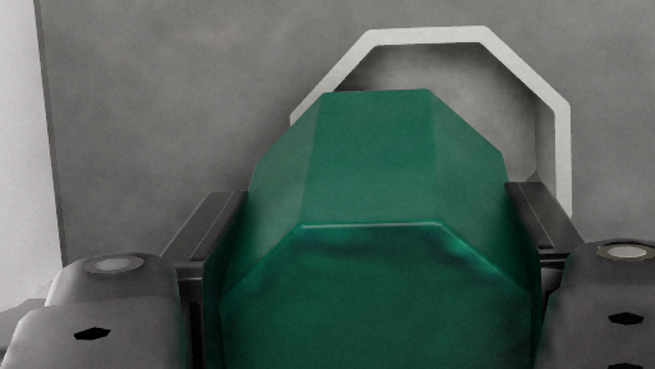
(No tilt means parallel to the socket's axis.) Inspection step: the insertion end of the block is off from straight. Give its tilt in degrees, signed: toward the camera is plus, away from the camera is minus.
11°

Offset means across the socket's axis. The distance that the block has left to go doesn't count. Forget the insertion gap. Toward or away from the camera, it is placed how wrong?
Too far away from the camera

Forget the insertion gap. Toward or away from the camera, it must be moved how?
Toward the camera

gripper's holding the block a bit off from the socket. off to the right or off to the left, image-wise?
to the left

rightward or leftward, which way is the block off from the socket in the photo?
leftward
